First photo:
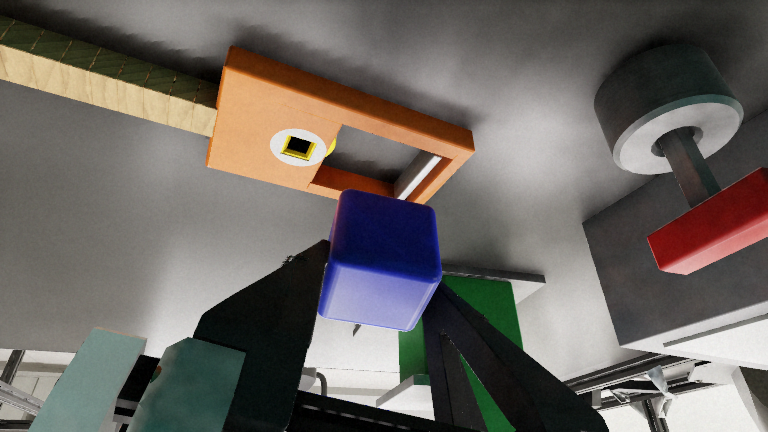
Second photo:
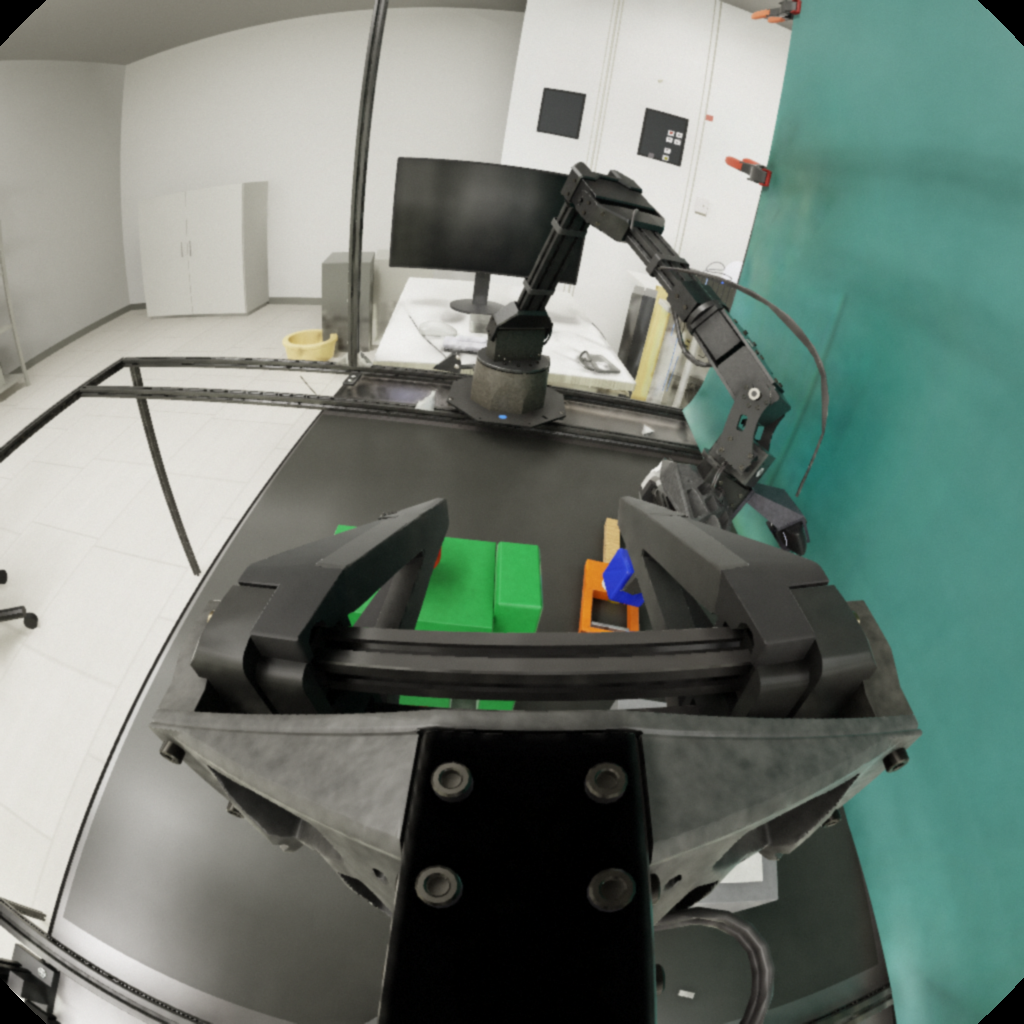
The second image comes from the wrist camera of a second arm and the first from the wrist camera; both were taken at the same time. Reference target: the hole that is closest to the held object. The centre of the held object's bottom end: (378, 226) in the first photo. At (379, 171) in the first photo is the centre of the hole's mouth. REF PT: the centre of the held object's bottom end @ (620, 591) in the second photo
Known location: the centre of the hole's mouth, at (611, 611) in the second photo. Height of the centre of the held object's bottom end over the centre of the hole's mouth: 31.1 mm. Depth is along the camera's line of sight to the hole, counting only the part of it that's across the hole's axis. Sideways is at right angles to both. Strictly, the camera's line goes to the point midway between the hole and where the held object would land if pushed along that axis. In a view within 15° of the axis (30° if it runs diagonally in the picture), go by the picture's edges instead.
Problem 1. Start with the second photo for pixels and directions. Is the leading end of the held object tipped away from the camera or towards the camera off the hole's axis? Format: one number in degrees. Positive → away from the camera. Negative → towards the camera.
-11.0
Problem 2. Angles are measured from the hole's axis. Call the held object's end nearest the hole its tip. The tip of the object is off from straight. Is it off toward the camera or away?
toward
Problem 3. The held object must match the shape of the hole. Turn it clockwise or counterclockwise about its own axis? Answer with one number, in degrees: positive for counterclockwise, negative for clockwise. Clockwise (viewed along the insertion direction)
-10.3
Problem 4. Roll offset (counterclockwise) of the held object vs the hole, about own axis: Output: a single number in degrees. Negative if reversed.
10.3
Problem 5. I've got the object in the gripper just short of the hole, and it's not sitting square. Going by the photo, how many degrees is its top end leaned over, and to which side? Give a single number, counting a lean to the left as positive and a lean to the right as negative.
-10.2°
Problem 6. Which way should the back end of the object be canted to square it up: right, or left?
It should be canted left.
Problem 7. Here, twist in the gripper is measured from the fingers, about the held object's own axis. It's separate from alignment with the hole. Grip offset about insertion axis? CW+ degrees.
-9.9°
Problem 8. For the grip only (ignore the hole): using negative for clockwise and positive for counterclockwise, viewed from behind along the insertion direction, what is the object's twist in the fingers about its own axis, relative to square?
9.9°
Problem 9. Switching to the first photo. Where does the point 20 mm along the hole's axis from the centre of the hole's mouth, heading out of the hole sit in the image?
(379, 205)
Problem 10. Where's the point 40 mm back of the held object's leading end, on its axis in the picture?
(376, 299)
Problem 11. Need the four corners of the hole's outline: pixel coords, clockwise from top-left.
(341, 124), (452, 159), (407, 208), (310, 182)
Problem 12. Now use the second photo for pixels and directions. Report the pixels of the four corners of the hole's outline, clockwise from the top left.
(593, 589), (630, 596), (631, 634), (590, 626)
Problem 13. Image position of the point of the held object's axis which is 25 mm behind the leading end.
(632, 574)
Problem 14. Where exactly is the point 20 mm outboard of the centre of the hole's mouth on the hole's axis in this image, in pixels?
(616, 599)
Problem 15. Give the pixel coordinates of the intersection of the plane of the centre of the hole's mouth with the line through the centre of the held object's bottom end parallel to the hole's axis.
(611, 611)
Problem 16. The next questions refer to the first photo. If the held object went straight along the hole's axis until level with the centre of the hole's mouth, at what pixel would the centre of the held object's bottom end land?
(378, 171)
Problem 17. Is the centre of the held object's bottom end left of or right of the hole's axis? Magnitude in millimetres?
Left, 0.2 mm
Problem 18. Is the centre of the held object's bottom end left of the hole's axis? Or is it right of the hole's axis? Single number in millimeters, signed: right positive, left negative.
-0.2
